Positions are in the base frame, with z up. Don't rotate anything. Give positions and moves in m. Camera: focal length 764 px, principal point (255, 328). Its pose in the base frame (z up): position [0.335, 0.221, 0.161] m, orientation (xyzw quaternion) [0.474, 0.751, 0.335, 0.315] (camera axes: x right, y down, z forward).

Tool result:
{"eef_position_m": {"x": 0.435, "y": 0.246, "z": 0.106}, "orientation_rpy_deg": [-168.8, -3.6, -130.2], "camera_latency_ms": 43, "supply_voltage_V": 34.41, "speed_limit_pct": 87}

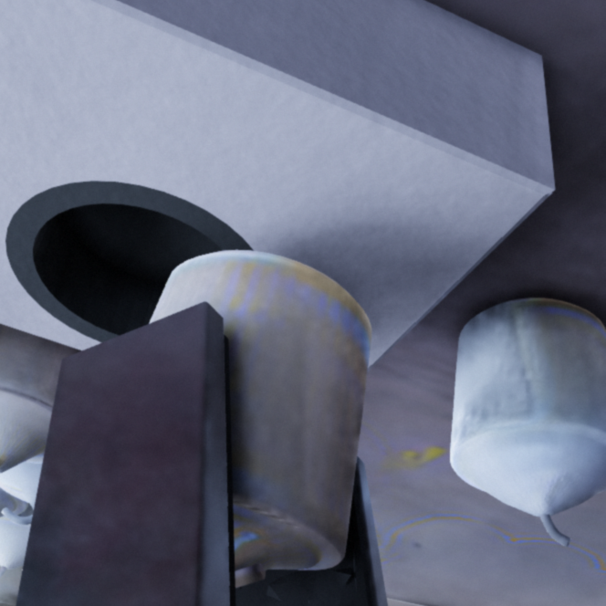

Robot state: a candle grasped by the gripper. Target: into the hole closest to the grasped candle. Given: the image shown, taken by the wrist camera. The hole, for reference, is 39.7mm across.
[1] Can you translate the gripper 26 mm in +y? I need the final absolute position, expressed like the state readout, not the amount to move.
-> {"x": 0.435, "y": 0.272, "z": 0.106}
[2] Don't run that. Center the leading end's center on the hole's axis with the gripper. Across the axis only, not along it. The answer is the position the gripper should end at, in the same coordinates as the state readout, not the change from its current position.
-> {"x": 0.454, "y": 0.226, "z": 0.106}
